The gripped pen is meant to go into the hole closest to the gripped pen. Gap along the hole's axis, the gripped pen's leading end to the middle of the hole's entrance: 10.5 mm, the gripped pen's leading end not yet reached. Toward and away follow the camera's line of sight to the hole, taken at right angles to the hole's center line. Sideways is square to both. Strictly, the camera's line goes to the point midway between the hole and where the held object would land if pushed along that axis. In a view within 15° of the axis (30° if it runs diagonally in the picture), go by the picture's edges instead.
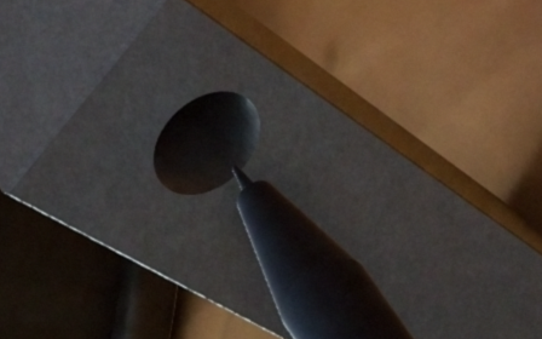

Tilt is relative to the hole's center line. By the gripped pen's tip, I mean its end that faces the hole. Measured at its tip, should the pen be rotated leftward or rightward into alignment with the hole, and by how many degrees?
Leftward, 5°
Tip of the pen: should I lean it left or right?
Left.
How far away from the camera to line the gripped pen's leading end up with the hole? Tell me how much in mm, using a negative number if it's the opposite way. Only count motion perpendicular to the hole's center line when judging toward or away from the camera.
5.3
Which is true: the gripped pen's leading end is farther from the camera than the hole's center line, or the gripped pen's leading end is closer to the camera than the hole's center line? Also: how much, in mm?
5.3 mm closer
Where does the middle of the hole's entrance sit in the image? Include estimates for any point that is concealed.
(207, 143)
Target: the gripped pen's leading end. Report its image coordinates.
(234, 166)
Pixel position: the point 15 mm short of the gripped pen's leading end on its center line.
(300, 261)
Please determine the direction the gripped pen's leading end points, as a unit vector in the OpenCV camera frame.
[-0.41, -0.50, 0.76]
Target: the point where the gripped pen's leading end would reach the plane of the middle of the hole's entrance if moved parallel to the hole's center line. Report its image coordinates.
(186, 113)
